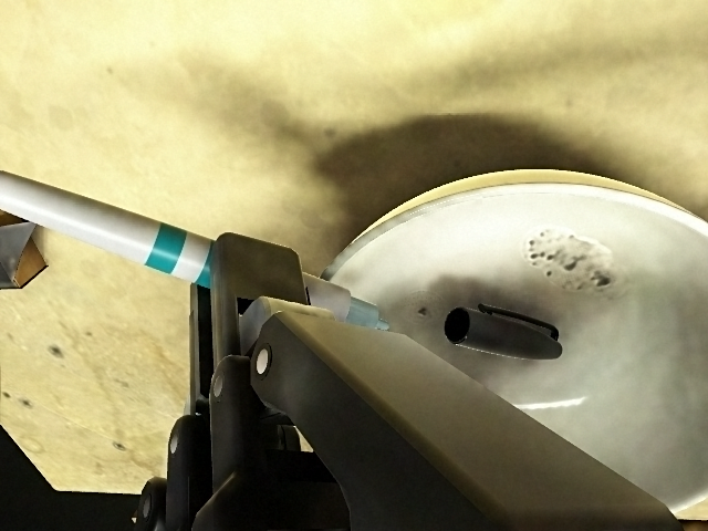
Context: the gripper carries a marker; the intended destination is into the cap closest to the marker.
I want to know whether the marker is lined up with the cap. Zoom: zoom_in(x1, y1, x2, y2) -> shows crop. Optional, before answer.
zoom_in(250, 240, 510, 500)
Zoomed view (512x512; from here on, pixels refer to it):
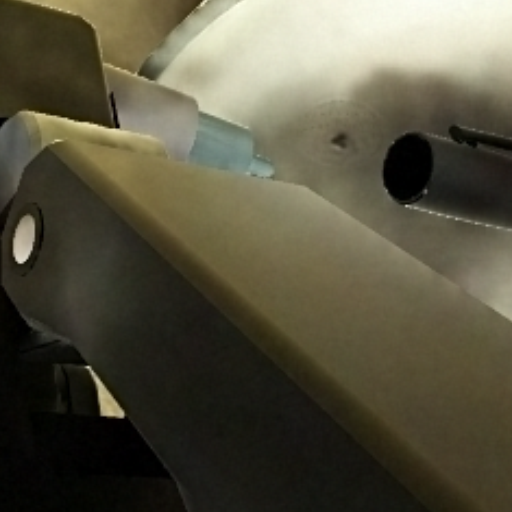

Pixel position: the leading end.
(272, 171)

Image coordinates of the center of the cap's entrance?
(407, 167)

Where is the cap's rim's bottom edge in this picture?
(400, 199)

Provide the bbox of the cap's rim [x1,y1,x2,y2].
[384, 135, 431, 200]

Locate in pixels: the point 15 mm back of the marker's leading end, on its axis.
(185, 140)

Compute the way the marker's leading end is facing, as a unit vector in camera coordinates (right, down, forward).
[0.85, 0.33, 0.41]

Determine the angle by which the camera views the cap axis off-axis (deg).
47.2°

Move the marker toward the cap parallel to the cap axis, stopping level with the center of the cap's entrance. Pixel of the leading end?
(410, 202)

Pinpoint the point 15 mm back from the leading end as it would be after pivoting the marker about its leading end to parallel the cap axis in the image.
(187, 151)

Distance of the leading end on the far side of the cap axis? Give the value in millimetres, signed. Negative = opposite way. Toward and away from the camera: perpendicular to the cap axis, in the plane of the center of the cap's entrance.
-2.4

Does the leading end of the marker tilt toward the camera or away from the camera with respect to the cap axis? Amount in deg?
Toward, 5.9°

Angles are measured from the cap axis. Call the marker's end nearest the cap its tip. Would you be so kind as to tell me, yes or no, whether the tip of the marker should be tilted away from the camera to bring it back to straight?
Yes

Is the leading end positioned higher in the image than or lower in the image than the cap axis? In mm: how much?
Lower, 5.4 mm

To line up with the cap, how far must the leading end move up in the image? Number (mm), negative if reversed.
5.4

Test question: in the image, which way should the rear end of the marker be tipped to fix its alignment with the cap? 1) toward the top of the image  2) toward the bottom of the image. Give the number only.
2

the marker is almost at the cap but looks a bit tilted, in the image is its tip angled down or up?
its tip is angled down.

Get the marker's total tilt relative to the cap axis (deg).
8.0°
